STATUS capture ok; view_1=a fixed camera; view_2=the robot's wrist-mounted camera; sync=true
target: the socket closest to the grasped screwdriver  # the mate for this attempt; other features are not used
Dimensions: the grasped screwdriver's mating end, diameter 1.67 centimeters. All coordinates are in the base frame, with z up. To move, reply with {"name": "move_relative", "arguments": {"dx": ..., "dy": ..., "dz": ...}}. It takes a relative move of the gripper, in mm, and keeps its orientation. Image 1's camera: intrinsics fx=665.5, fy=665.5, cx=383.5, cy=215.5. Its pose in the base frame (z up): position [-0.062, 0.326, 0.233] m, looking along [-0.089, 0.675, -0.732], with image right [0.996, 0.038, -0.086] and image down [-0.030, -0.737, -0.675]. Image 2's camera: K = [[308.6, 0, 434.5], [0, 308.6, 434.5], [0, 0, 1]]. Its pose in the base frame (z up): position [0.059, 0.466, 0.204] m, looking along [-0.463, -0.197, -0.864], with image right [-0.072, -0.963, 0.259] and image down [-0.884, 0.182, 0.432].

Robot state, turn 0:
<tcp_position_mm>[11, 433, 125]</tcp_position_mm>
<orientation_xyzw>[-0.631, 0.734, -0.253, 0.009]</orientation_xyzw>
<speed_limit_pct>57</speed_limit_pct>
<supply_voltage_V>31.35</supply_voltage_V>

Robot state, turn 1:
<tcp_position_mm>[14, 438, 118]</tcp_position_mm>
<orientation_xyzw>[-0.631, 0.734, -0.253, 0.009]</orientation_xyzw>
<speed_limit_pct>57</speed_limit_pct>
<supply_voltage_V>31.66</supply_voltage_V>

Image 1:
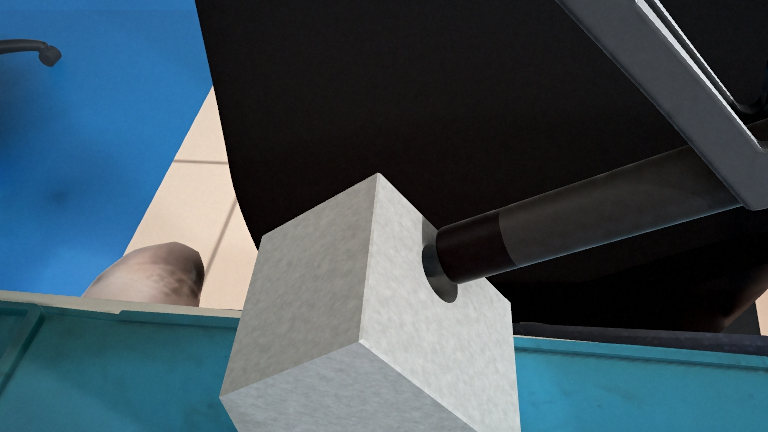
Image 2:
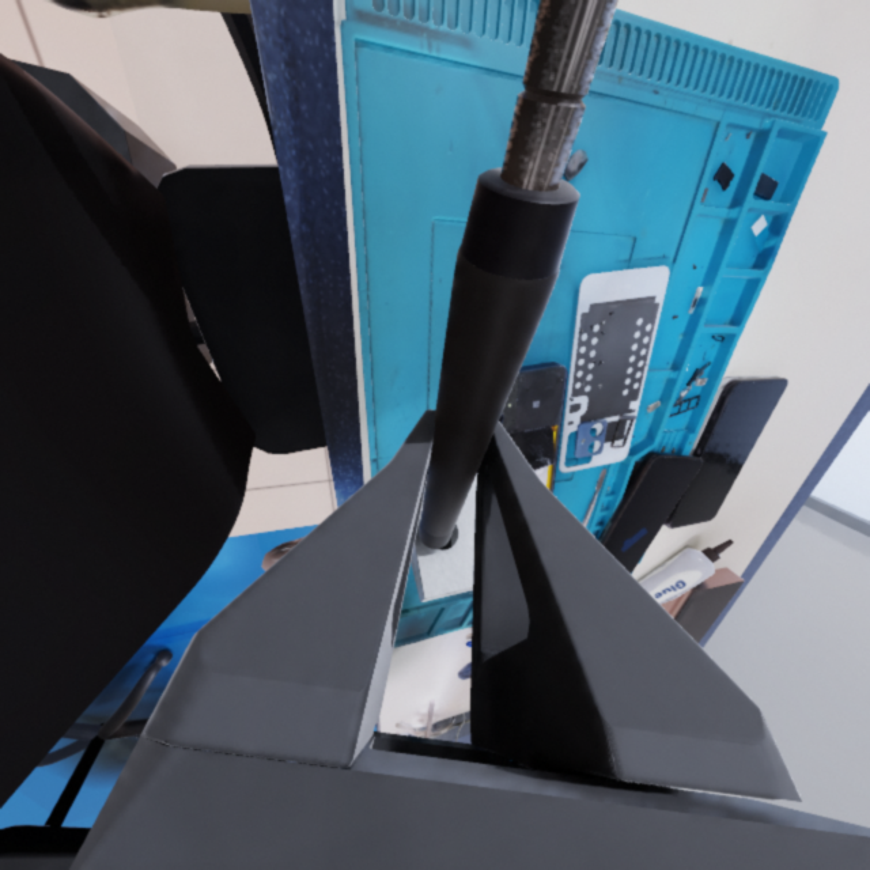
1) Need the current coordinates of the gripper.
[14, 438, 118]
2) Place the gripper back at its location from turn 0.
{"name": "move_relative", "arguments": {"dx": -3, "dy": -5, "dz": 7}}
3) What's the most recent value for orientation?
[-0.631, 0.734, -0.253, 0.009]
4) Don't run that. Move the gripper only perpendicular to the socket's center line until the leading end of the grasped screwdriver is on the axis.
{"name": "move_relative", "arguments": {"dx": 0, "dy": -4, "dz": 0}}
